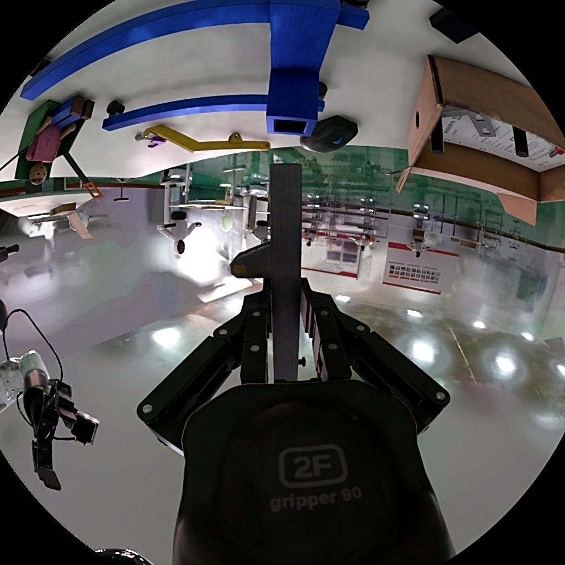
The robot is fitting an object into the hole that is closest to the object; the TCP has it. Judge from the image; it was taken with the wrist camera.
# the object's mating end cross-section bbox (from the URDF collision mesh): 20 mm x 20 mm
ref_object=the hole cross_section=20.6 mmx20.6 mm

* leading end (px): (285, 165)
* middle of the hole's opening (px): (290, 126)
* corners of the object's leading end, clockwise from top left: (269, 163), (302, 163), (298, 168), (269, 168)
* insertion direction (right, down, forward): [0.06, -0.96, -0.27]
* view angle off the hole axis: 66.1°
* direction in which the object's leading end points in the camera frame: [0.00, -0.95, -0.33]
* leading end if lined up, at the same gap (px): (287, 166)
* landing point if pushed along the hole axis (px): (287, 125)
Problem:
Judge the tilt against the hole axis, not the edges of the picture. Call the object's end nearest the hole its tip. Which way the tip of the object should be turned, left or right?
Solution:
It should be turned to the right.
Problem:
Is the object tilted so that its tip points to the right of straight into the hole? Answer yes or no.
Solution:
no
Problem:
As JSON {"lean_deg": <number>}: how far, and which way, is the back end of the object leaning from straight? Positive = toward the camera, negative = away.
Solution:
{"lean_deg": -3.4}
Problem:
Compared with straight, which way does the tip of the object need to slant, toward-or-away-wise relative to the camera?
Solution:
Away from the camera
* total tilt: 5.2°
